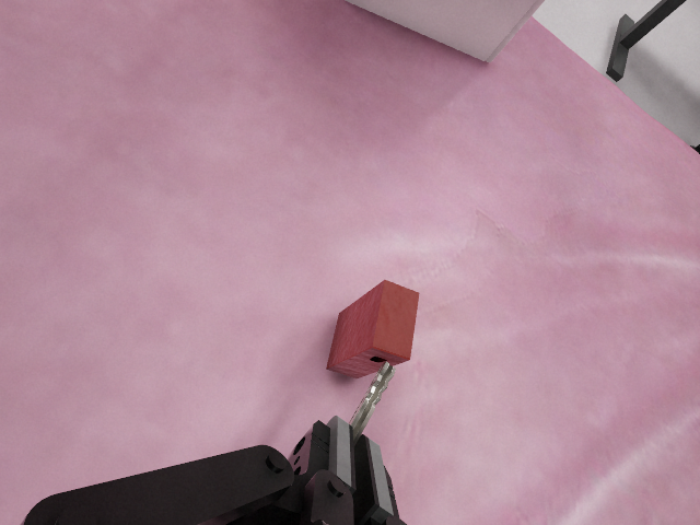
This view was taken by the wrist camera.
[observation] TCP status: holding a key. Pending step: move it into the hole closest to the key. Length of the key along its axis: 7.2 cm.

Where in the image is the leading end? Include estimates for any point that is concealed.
(389, 364)
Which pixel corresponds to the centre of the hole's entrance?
(377, 359)
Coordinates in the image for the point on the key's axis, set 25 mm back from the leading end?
(356, 422)
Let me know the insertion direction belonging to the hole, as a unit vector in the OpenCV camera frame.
[0.20, -0.86, 0.47]
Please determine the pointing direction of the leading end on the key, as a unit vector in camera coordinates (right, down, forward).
[0.51, -0.76, 0.41]
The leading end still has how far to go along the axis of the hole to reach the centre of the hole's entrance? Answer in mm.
3 mm
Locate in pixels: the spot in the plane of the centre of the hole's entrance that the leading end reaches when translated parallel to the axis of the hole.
(390, 357)
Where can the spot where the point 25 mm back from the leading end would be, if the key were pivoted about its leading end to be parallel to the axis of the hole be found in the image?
(378, 431)
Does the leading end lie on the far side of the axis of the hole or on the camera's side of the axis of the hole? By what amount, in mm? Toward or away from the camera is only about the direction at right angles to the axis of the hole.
camera's side, 7 mm
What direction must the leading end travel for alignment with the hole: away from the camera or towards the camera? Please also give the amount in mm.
away, 7 mm
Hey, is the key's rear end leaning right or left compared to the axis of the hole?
left
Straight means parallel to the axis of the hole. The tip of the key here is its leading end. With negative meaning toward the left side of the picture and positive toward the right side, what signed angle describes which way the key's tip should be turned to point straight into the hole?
-19°
